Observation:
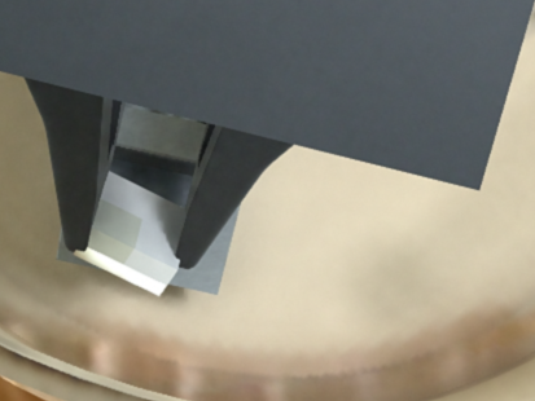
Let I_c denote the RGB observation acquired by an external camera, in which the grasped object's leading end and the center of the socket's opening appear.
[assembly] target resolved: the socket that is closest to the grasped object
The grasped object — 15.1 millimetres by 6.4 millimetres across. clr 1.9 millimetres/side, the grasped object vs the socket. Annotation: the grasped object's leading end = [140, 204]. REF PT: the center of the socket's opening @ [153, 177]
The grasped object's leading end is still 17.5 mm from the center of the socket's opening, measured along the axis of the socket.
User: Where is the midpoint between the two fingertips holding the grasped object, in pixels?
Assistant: [134, 236]
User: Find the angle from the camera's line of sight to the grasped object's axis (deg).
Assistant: 38
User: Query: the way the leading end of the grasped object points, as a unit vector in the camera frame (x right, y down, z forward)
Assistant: [0.11, -0.56, 0.82]
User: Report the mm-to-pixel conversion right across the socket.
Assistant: 5.7
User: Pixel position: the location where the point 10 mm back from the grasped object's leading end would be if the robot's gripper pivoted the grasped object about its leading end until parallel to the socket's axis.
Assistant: [130, 244]
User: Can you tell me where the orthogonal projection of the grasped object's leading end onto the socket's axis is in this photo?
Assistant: [137, 242]
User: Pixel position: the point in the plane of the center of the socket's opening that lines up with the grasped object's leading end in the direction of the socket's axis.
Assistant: [157, 140]
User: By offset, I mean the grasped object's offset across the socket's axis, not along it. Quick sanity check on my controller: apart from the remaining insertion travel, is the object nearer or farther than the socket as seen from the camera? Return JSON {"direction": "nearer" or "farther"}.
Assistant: {"direction": "nearer"}
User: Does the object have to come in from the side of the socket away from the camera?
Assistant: No
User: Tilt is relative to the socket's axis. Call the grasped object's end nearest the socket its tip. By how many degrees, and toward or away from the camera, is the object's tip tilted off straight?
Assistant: 3 degrees, away from the camera.
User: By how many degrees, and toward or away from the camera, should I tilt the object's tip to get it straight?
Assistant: 3 degrees, toward the camera.
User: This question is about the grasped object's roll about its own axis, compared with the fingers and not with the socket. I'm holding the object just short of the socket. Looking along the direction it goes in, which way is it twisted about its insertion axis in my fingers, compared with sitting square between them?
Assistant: Clockwise
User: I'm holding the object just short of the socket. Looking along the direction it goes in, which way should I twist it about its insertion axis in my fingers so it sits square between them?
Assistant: Counterclockwise
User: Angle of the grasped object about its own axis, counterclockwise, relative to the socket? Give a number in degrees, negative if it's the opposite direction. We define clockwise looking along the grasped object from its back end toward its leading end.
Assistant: -18
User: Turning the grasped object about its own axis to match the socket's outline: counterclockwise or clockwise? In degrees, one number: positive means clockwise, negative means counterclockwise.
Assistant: -18
